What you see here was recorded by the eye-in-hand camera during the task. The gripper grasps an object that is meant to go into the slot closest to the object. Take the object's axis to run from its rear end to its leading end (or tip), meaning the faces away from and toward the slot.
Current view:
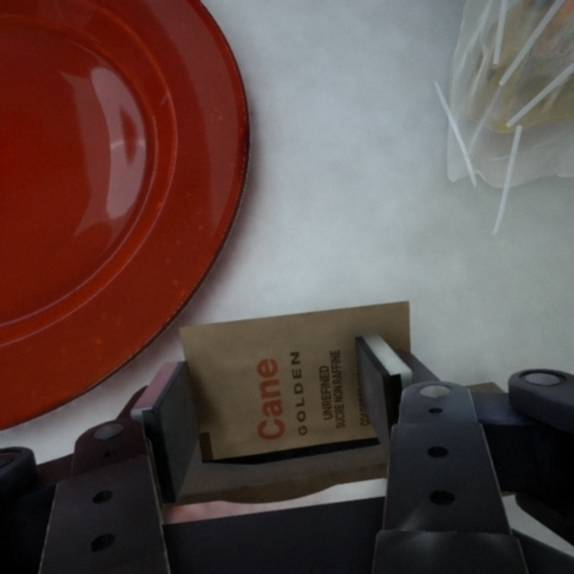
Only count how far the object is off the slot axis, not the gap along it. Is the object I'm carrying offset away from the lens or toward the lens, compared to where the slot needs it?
It's offset toward the lens.
